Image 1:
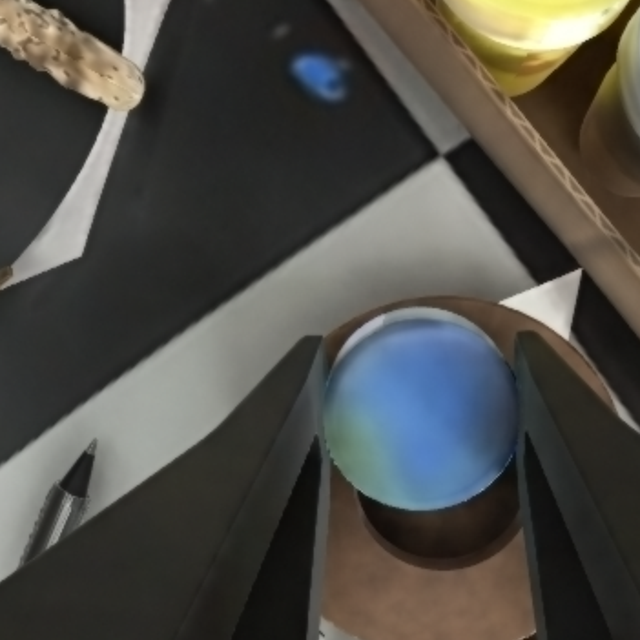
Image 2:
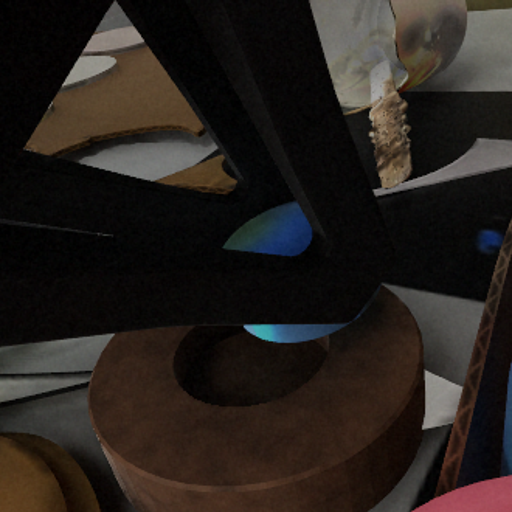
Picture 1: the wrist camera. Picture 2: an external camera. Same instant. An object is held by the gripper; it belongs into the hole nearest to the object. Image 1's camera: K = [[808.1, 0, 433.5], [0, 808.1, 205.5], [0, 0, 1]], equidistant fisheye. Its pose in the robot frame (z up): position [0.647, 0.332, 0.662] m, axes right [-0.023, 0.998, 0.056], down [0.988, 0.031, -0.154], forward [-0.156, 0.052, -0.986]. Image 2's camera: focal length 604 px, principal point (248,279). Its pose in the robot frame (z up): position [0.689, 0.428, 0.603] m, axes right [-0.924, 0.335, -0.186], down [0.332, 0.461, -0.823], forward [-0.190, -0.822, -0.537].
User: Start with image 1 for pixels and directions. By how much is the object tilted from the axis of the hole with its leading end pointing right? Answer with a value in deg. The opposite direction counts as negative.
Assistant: 0
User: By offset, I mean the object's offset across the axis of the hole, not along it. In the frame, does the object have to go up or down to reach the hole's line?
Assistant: It has to go down in the frame.
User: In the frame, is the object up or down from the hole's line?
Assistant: It's up from the line in the frame.
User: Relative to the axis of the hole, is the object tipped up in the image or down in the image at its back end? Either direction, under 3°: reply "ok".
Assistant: down
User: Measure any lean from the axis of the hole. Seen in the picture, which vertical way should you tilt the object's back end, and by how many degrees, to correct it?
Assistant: Up, 9°
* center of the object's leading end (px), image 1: (419,398)
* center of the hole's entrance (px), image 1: (445,485)
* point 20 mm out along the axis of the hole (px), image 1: (455,512)
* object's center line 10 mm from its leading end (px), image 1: (421,415)
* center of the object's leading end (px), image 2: (307,289)
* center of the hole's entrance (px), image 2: (250,348)
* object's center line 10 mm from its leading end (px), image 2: (292,249)
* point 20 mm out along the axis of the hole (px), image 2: (227,257)
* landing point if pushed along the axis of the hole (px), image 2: (310,309)
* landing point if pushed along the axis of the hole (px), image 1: (418,395)
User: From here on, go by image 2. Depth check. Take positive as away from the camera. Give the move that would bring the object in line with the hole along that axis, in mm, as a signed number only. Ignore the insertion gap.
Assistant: -8.4
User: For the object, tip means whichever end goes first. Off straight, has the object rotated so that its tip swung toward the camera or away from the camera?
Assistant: Away from the camera
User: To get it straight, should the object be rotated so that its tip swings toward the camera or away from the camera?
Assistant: Toward the camera
